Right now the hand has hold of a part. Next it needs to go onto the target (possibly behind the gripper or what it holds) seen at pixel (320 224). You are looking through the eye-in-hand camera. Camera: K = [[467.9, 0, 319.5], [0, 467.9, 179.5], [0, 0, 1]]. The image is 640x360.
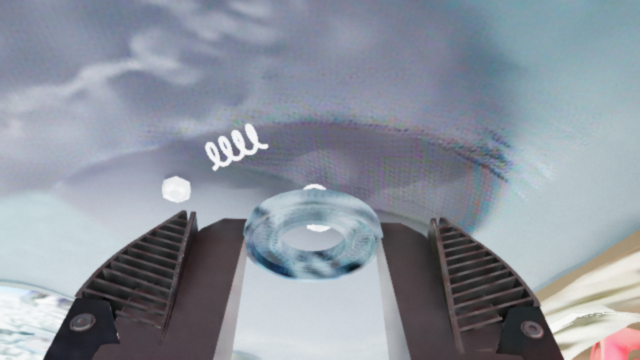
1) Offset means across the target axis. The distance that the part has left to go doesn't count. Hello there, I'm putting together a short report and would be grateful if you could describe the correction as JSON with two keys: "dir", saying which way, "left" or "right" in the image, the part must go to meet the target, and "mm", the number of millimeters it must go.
{"dir": "right", "mm": 2.7}
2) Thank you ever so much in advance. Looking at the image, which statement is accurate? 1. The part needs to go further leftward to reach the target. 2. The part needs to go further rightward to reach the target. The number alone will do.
2
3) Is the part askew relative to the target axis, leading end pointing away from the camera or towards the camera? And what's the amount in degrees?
0°
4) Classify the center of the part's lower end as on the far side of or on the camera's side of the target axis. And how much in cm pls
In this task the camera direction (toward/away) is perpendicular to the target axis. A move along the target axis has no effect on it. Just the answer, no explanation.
camera's side, 0.17 cm
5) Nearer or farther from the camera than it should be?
nearer
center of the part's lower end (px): (312, 232)
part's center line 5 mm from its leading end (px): (312, 244)
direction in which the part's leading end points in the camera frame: [-0.02, -0.74, 0.67]
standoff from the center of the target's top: 0.48 cm
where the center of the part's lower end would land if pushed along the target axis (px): (312, 221)
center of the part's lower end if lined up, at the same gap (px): (320, 235)
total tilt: 1°
